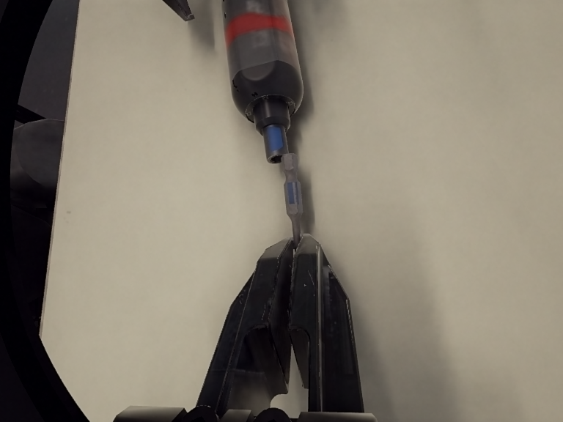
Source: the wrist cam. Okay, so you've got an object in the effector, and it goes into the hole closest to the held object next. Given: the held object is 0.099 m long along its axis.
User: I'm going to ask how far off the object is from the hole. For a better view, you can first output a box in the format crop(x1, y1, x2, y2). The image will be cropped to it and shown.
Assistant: crop(210, 110, 330, 230)
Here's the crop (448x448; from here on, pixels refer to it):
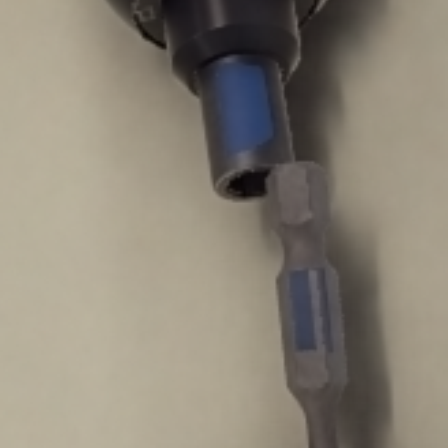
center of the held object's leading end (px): (294, 166)
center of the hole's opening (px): (255, 184)
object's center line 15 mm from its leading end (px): (308, 295)
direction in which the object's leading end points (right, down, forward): [-0.10, -0.99, 0.02]

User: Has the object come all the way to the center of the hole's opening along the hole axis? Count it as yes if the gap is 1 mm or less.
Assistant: yes
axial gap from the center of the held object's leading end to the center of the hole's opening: 0.8 mm
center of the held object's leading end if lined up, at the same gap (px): (256, 190)
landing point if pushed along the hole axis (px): (293, 160)
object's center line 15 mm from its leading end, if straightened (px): (315, 289)

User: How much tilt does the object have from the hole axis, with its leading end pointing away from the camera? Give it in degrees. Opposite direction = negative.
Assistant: -11

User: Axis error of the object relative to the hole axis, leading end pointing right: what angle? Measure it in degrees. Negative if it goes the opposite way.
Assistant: 3

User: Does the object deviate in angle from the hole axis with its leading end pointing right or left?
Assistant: right

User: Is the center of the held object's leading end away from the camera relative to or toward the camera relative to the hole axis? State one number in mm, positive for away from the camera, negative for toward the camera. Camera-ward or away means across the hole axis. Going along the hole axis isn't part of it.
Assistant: -5.0
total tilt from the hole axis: 12 degrees
